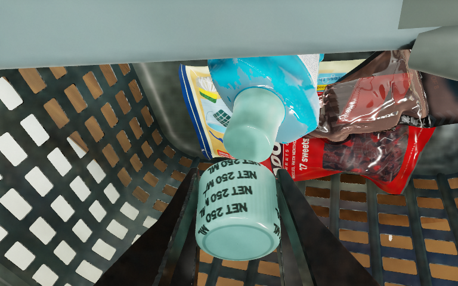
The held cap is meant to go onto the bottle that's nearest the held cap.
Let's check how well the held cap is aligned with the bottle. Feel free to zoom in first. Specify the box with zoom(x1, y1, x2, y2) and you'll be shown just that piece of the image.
zoom(140, 60, 330, 250)
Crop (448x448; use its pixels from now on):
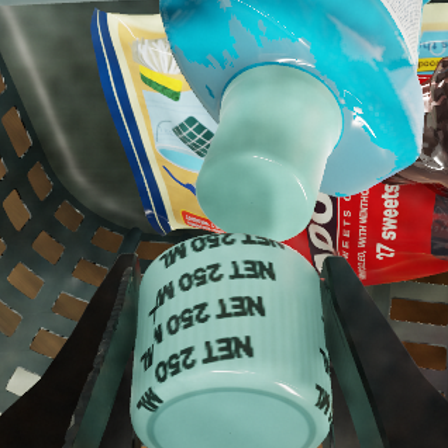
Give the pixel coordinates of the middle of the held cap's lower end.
(230, 290)
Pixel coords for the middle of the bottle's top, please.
(252, 203)
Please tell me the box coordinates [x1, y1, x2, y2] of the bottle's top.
[194, 155, 312, 245]
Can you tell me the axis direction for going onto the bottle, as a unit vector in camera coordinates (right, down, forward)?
[0.26, -0.66, 0.71]
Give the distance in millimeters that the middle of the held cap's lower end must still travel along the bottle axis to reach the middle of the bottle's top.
18.9 mm
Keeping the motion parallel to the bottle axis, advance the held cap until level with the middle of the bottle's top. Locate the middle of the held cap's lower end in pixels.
(253, 220)
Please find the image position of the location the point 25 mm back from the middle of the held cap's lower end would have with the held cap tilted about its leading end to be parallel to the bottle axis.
(192, 408)
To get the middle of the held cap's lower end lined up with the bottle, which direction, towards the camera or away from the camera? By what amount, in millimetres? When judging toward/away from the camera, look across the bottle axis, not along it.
Towards, 4.7 mm
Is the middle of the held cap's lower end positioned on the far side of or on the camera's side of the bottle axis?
Far side
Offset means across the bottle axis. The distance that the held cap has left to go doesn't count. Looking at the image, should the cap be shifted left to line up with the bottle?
Yes
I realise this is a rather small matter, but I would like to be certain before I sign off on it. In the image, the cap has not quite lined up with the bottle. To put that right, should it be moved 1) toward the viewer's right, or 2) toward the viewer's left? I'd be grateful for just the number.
2
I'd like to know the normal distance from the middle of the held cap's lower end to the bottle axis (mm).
4.9 mm
